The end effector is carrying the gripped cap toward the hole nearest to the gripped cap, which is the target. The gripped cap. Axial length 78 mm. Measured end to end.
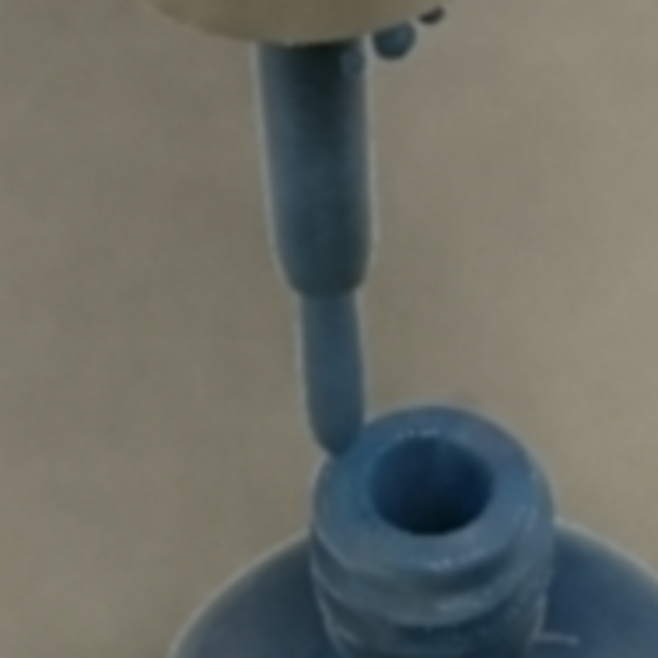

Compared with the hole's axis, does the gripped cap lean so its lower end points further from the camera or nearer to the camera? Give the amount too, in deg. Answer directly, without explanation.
0.2° further

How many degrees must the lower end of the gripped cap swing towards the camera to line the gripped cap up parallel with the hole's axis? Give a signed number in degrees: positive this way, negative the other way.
0.2

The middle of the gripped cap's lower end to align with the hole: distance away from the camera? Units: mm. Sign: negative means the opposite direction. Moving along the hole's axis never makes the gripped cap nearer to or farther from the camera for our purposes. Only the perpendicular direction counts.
-1.3

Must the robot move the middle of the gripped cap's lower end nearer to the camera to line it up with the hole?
yes
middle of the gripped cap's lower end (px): (337, 446)
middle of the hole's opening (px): (429, 483)
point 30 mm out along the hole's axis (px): (421, 35)
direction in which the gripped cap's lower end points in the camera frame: [0.01, 0.62, 0.78]
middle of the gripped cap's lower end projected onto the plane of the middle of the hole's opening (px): (339, 467)
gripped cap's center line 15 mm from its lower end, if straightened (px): (323, 242)
